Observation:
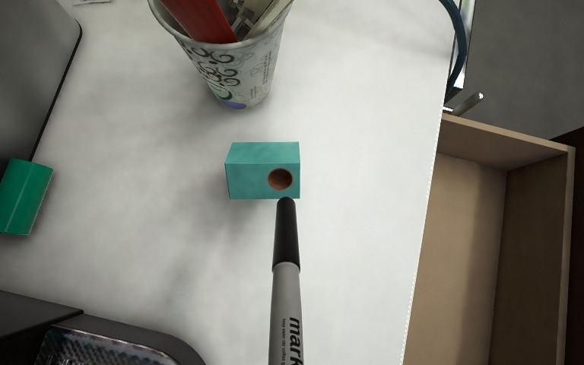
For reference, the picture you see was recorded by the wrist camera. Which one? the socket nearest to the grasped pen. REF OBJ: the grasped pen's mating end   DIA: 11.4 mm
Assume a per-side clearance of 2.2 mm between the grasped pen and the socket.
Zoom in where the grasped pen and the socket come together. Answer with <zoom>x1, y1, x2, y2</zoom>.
<zoom>230, 150, 360, 280</zoom>
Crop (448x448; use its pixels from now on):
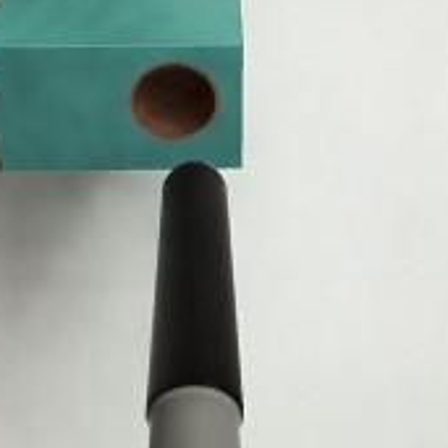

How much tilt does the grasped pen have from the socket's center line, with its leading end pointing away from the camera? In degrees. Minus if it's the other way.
0

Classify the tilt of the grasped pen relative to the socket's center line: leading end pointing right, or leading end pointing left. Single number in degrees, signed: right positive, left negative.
-1

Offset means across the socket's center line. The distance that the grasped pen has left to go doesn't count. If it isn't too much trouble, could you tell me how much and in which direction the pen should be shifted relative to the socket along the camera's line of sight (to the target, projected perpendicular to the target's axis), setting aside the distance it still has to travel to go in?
2 mm away from the camera

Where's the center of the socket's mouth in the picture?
[174, 101]

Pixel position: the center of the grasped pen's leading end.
[194, 180]

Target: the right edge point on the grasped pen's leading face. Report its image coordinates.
[223, 180]

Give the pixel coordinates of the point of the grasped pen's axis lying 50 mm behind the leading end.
[195, 406]

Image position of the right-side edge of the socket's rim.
[215, 102]

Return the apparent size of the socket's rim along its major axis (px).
82 px

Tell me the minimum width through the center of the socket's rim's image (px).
69 px

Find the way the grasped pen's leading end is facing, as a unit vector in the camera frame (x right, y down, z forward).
[-0.02, -0.53, 0.85]

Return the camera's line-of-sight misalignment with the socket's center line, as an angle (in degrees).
31 deg

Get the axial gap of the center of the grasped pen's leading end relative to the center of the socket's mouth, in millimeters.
28 mm

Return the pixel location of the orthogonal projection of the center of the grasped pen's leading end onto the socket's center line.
[170, 187]

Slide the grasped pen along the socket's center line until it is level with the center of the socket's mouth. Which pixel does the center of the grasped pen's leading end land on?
[196, 94]
